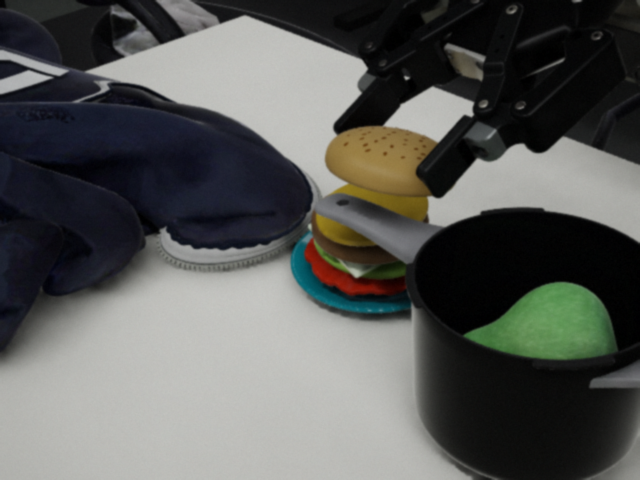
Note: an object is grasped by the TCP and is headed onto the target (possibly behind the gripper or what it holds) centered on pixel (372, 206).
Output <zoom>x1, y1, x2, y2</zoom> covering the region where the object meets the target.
<zoom>250, 70, 550, 370</zoom>
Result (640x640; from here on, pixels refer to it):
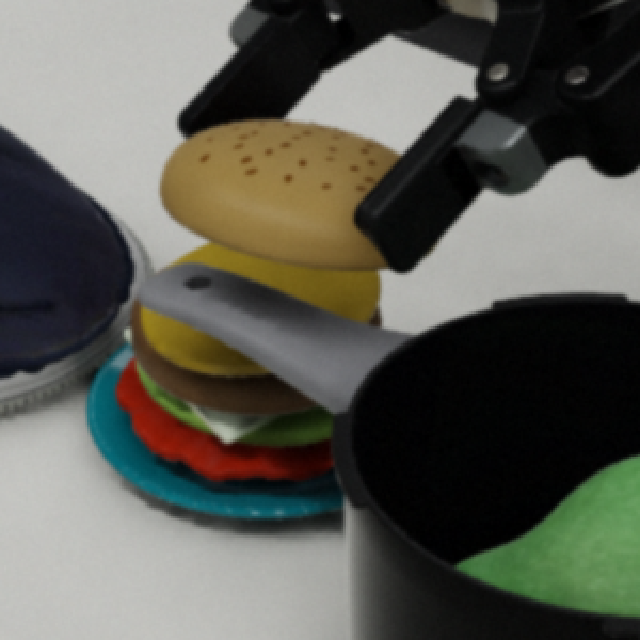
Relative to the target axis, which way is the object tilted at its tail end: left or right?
right
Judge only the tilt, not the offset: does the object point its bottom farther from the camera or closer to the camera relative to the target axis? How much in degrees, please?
closer, 11.7°
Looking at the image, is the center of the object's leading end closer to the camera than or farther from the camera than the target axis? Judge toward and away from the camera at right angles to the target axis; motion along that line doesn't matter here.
closer
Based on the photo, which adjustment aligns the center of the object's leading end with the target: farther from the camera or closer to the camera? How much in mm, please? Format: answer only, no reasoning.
farther, 42.5 mm
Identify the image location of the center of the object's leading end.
(298, 220)
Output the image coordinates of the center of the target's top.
(261, 290)
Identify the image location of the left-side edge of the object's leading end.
(160, 198)
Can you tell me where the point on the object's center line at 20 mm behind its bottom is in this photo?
(312, 140)
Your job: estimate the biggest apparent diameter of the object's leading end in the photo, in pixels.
280 px
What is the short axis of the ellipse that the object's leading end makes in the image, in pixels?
91 px
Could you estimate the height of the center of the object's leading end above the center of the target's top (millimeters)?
47.8 mm
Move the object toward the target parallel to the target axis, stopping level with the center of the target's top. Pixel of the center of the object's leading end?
(294, 382)
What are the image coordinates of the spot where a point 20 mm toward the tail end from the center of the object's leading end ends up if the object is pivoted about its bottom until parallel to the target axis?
(299, 146)
